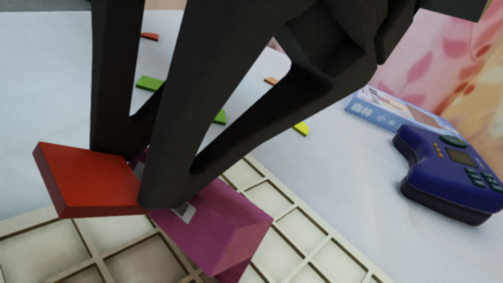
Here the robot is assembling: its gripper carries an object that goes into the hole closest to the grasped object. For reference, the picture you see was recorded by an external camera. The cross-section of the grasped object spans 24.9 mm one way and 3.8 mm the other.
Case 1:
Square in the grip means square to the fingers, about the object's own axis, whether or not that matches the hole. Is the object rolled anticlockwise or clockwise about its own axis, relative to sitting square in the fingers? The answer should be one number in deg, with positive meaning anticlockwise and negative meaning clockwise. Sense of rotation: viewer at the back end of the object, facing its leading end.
-4
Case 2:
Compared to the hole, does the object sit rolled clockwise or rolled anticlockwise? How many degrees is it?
Clockwise, 9°
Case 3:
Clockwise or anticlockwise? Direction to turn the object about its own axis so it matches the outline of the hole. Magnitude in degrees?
Anticlockwise, 9°
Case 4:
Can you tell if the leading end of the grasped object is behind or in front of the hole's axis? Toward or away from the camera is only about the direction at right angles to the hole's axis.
Behind
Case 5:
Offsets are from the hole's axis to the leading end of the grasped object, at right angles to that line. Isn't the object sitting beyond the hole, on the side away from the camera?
Yes
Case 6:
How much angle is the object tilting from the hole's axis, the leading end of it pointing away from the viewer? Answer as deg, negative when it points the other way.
-3
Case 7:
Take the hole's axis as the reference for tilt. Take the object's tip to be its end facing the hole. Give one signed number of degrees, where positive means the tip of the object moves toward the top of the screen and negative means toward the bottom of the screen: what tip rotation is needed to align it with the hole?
2
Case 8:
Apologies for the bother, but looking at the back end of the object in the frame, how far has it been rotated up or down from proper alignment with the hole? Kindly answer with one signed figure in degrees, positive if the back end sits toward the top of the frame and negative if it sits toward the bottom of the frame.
+2°
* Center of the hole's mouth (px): (161, 189)
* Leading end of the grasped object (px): (134, 182)
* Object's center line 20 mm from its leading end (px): (68, 178)
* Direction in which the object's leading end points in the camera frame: [0.47, 0.19, 0.86]
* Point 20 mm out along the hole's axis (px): (110, 189)
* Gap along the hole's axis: 9.4 mm
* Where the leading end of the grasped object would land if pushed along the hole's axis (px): (156, 183)
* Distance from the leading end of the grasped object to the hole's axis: 3.4 mm
